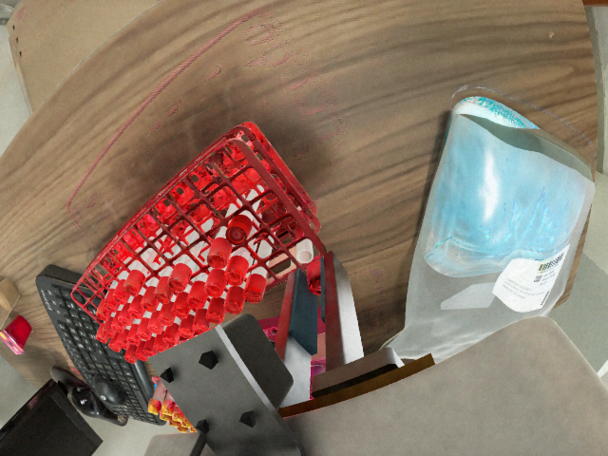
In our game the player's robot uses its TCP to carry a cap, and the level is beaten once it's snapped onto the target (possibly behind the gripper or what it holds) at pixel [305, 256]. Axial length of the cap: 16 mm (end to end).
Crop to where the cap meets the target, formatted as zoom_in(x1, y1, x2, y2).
zoom_in(270, 210, 370, 310)
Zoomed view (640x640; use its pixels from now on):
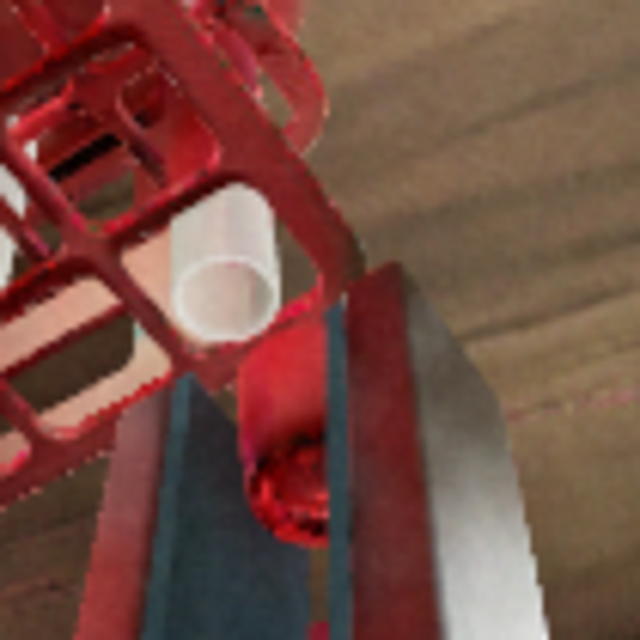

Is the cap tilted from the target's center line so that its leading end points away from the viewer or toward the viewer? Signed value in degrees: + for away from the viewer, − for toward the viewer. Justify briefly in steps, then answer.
If it were straight, the cap would be seen about 38° from end-on
It's seen about 39° from end-on
Its tail end leans 39 - 38 = 1° away from the viewer, so its leading end points toward the viewer
Answer: -1

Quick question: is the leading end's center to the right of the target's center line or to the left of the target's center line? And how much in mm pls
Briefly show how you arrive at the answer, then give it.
Leading end at (310, 382), target at (226, 299)
Gap along the axis ≈ 13.1 mm
Pushed straight on, it lands at (300, 305)
Its miss has a component of 72.7 px to the right
Scale that way ≈ 9.72 px/mm
Offset = 72.7 / 9.72 = 7.5 mm
Answer: 7.5 mm right

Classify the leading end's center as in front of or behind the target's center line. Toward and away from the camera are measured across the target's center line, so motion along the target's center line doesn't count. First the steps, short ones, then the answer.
Leading end at (310, 382), target at (226, 299)
Gap along the axis ≈ 13.1 mm
Pushed straight on, it lands at (300, 305)
Its miss has a component of 13.4 px away from the viewer
Scale that way ≈ 7.95 px/mm
Offset = 13.4 / 7.95 = 1.7 mm
Answer: behind

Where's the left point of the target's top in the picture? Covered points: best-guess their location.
(171, 305)

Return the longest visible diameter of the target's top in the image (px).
110

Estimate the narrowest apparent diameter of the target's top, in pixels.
90

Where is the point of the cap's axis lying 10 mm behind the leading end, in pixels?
(318, 449)

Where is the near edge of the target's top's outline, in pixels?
(221, 253)

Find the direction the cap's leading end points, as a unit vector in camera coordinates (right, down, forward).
[-0.03, -0.51, 0.86]

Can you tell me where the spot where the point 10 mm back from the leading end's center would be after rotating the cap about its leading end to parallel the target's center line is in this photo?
(319, 447)

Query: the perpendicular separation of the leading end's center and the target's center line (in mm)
7.7
